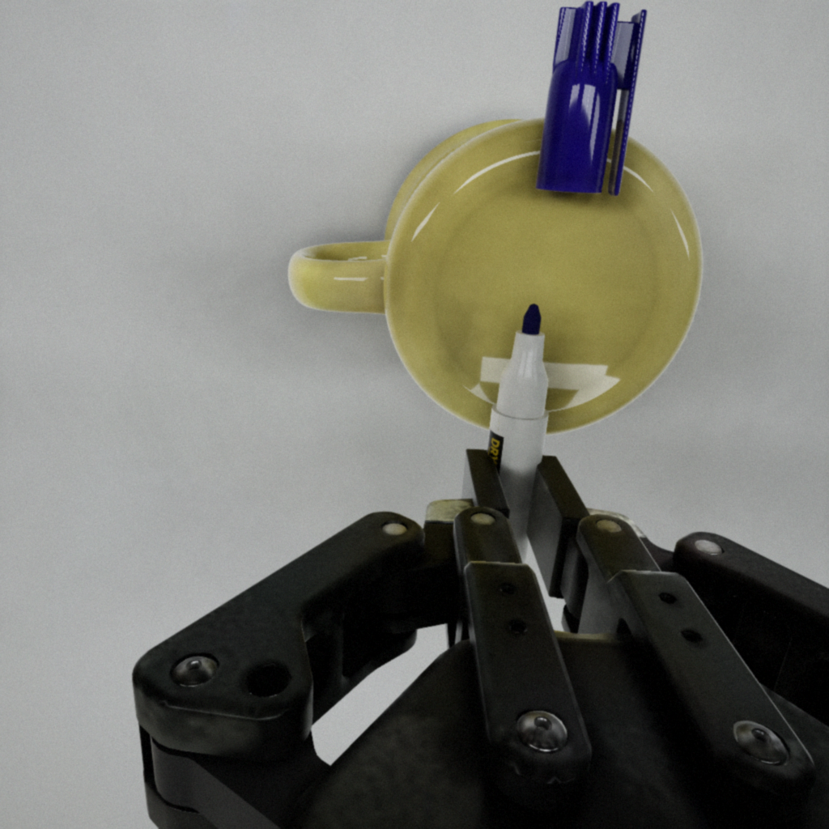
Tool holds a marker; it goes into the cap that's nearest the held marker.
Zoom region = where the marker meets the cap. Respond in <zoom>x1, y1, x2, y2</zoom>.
<zoom>420, 170, 720, 470</zoom>
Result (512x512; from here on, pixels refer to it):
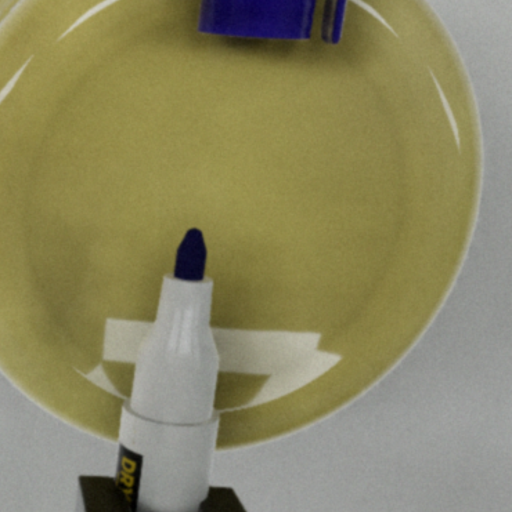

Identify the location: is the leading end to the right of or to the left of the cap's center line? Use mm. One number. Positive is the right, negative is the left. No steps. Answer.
-4

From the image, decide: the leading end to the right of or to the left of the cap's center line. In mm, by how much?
Left, 4 mm
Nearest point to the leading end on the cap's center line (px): [225, 221]
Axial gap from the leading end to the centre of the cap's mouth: 27 mm

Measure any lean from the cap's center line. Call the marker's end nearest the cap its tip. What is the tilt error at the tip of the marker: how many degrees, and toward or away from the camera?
3° away from the camera

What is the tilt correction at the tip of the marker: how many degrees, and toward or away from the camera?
3° toward the camera
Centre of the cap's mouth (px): [252, 36]
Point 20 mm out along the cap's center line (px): [231, 178]
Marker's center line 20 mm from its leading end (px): [177, 357]
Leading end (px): [195, 227]
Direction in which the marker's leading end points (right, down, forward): [0.07, -0.94, -0.34]

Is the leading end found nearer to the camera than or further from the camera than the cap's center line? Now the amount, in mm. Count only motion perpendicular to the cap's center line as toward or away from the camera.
Hard to tell from this view: probably between 13 mm nearer and 9 mm further. I'd look again from closer, or from another side.
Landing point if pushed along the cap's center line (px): [221, 35]
